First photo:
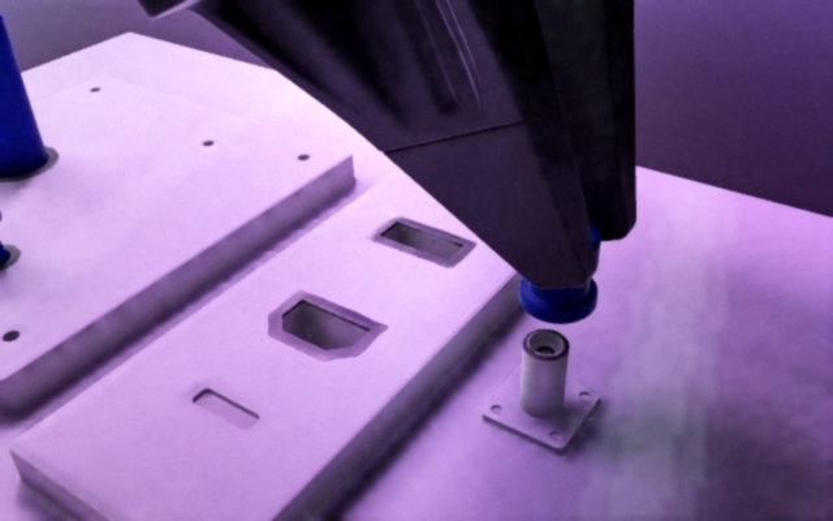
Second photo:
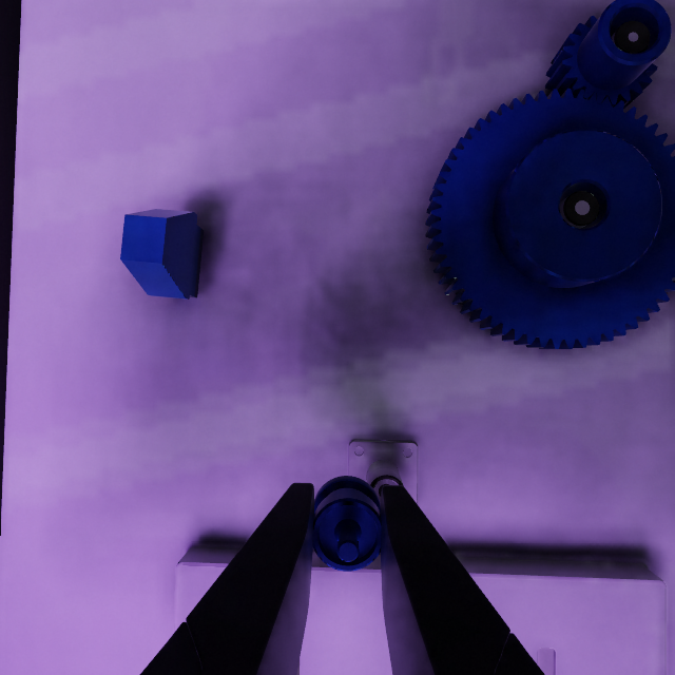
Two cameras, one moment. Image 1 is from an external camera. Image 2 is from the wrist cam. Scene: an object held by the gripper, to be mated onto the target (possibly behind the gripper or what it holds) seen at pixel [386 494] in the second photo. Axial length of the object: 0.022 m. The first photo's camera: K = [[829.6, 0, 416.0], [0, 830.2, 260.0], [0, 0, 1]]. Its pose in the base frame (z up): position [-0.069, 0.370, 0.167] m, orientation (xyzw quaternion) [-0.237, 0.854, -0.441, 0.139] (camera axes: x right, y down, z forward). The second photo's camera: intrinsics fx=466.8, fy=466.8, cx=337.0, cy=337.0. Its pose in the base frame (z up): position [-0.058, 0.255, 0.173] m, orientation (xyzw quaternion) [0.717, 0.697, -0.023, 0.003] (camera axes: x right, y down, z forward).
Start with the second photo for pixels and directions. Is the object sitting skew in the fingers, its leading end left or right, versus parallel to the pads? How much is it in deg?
left, 1 degree
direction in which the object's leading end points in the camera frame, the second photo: [0.01, 0.03, 1.00]
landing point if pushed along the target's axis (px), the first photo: (556, 312)
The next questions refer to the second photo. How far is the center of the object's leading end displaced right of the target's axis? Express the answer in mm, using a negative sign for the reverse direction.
-9.0
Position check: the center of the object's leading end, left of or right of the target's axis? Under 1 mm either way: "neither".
left
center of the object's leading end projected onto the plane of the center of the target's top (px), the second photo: (347, 504)
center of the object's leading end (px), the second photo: (346, 508)
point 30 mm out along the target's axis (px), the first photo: (557, 199)
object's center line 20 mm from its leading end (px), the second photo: (348, 546)
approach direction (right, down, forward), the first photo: [0.03, 0.82, 0.57]
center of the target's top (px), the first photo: (546, 342)
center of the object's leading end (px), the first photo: (557, 300)
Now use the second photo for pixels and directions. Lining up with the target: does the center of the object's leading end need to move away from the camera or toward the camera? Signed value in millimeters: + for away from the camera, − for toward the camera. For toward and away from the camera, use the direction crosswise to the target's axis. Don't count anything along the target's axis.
-1.5
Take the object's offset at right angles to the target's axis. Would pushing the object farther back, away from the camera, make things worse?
Yes
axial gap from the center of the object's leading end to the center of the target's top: 2.8 mm
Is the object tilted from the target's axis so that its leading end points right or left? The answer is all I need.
left
